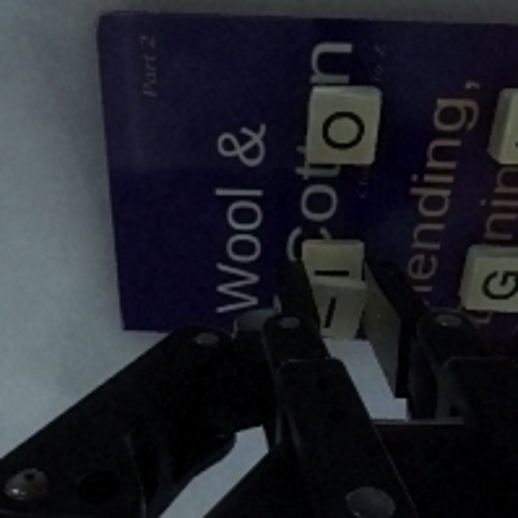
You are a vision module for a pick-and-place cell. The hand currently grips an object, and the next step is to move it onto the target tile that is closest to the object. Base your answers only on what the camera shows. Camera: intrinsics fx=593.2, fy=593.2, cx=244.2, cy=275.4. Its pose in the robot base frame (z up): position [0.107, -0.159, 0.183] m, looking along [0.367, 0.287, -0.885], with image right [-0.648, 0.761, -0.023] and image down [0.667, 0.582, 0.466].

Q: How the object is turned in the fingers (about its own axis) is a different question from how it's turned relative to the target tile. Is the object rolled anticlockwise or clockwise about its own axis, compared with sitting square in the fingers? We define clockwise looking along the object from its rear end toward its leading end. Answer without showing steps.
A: clockwise
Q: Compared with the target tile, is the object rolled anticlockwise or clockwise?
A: clockwise
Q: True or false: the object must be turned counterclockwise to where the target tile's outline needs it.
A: True
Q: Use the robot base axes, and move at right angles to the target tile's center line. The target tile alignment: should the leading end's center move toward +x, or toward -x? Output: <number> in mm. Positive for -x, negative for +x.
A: 3
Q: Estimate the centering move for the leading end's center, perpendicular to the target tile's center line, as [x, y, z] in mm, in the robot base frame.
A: [-3.4, 0.9, 0.0]
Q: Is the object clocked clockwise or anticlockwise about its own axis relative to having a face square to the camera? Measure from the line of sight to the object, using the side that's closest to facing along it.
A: clockwise
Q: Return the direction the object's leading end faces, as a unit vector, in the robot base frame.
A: [-0.05, -0.10, -0.99]
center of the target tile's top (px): (332, 272)
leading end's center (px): (328, 304)
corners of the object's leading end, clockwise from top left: (301, 274), (367, 280), (352, 332), (290, 326)
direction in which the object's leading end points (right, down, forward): [-0.02, -0.55, 0.83]
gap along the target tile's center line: 16 mm
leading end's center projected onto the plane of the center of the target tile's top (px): (322, 278)
